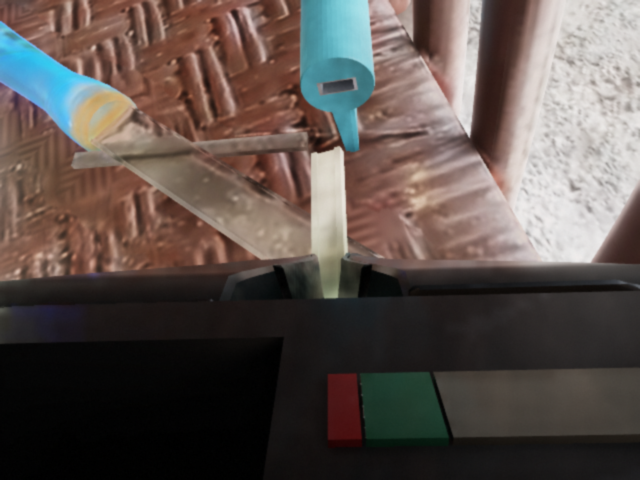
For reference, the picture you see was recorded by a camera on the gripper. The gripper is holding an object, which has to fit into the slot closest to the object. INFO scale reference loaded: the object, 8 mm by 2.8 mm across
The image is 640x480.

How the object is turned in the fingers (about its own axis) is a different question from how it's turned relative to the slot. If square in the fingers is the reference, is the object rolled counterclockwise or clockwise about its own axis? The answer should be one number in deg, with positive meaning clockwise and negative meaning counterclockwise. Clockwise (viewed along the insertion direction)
-19.8
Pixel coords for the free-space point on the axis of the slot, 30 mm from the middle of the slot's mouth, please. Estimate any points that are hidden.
[340, 172]
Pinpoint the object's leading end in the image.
[327, 152]
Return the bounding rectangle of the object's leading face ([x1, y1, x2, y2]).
[310, 146, 343, 159]
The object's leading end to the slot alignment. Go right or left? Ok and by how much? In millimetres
3 mm right
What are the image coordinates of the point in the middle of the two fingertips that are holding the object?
[328, 282]
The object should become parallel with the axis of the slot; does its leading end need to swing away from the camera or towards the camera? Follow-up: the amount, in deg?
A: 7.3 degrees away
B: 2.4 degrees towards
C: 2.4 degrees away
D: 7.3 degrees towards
C
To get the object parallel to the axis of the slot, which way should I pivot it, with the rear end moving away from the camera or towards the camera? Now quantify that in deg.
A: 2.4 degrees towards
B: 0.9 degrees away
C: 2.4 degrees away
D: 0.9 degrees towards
A
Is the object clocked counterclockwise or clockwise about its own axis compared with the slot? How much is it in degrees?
10.4 degrees counterclockwise
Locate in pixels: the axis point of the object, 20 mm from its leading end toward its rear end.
[328, 219]
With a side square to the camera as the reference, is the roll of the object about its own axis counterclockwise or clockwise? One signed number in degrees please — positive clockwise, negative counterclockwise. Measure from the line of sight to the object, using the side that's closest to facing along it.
-20.4
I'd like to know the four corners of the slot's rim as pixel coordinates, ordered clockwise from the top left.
[320, 83], [352, 78], [354, 89], [322, 94]
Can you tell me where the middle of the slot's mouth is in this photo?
[337, 86]
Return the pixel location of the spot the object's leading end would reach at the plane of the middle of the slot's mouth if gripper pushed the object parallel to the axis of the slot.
[325, 87]
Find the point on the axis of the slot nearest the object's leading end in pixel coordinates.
[339, 151]
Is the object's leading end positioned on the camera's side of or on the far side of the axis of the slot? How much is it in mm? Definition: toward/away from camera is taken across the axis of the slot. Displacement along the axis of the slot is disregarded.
0 mm
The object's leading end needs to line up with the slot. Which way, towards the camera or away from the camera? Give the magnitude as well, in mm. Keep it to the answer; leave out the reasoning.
0 mm
